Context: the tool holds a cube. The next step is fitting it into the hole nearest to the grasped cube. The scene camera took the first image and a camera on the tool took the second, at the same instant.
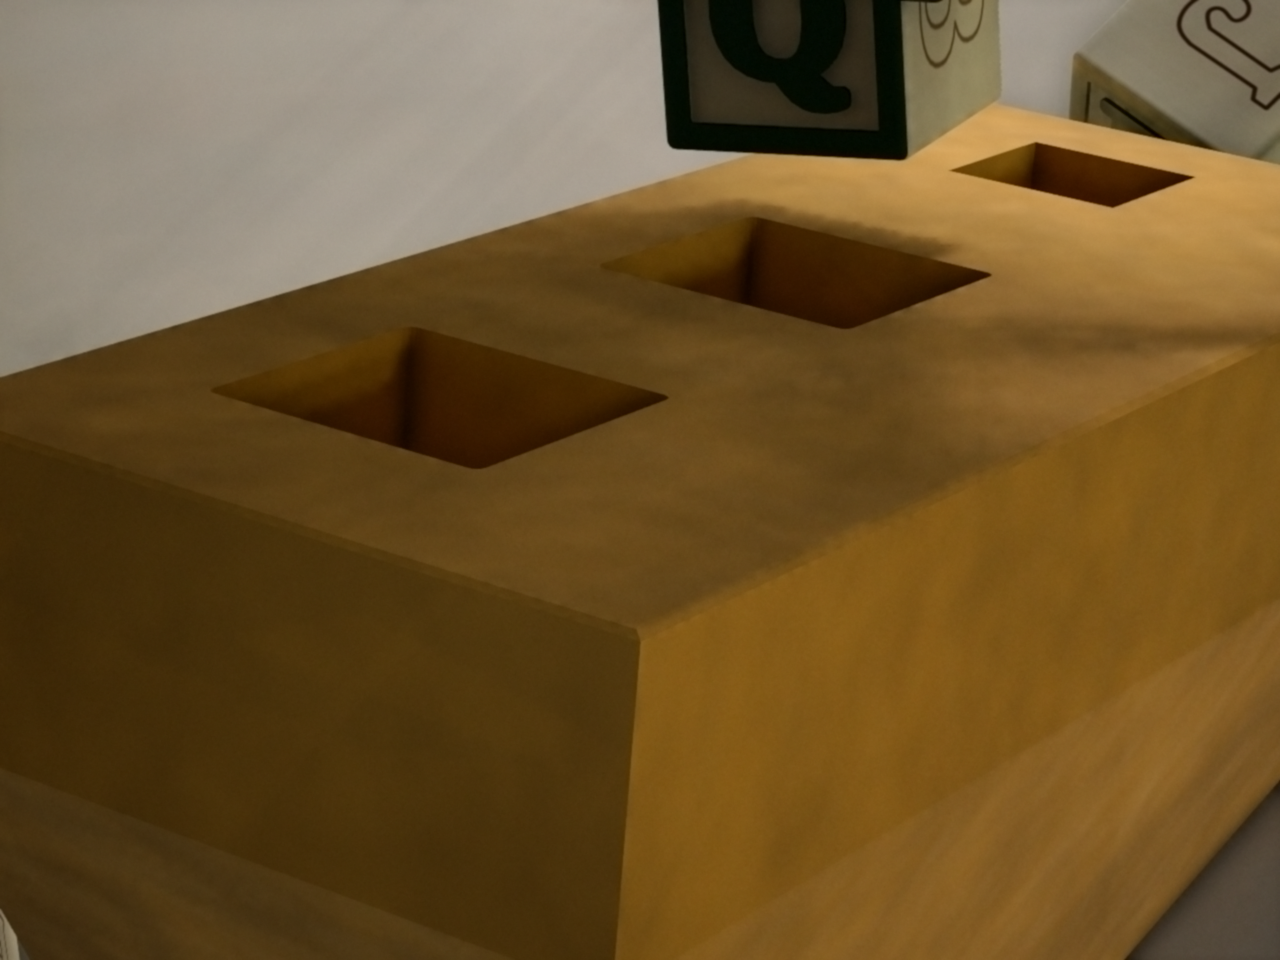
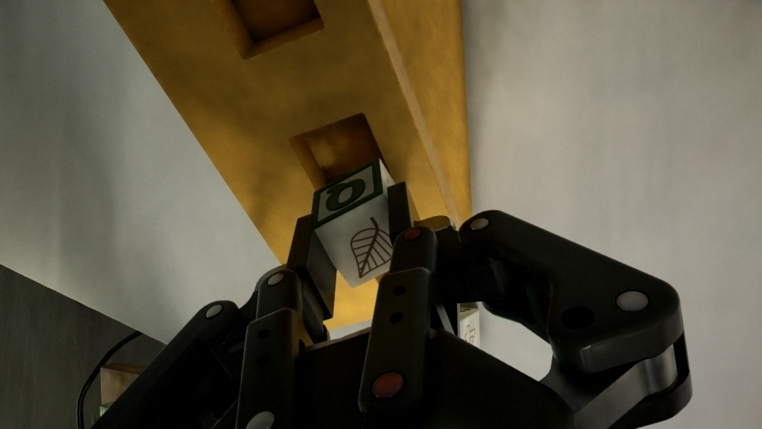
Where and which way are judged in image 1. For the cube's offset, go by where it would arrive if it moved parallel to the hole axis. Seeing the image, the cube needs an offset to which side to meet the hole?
The left
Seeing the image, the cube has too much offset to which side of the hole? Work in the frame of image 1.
The right
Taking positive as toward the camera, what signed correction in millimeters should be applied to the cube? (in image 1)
+15.3 mm
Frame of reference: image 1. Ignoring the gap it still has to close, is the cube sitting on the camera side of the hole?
No
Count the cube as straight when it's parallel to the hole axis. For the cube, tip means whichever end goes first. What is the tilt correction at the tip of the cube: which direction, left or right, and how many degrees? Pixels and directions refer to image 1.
Left, 8.2°
